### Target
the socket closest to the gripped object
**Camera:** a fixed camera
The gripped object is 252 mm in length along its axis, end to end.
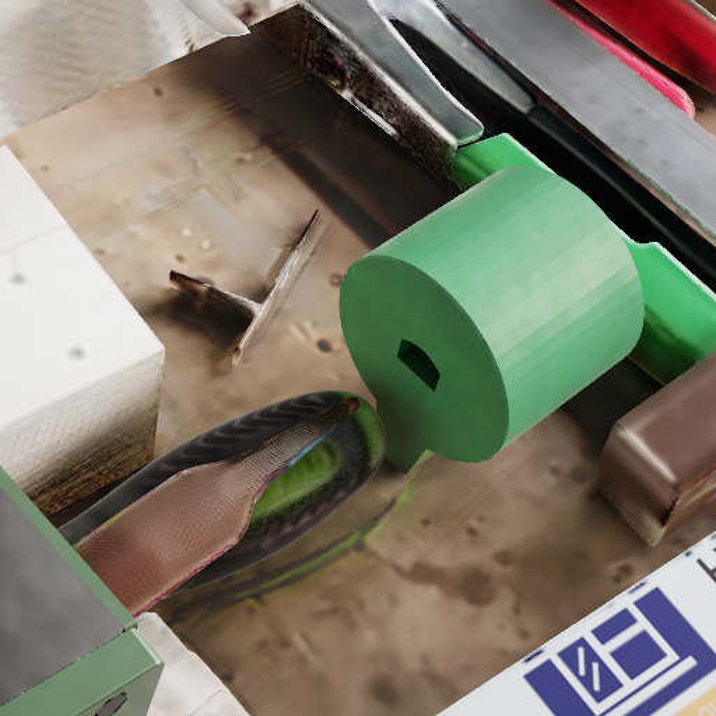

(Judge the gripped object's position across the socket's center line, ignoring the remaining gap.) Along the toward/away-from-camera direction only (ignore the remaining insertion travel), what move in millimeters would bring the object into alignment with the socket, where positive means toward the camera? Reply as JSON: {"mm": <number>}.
{"mm": 4.6}
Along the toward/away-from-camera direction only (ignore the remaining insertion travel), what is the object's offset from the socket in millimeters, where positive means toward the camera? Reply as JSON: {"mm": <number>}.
{"mm": -4.6}
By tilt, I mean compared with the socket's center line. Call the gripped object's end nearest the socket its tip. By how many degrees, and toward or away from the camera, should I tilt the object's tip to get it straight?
2 degrees, away from the camera.
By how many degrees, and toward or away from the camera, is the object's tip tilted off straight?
2 degrees, toward the camera.
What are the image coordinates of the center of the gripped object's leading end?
(356, 400)
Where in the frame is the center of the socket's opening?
(419, 362)
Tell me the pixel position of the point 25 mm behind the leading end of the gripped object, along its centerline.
(279, 453)
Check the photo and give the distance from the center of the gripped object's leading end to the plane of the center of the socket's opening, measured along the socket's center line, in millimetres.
18.3
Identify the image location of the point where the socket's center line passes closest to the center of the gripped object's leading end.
(366, 398)
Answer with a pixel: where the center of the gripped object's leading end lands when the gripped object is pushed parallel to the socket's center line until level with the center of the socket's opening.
(409, 364)
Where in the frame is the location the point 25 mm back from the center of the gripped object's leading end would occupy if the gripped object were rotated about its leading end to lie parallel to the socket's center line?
(280, 453)
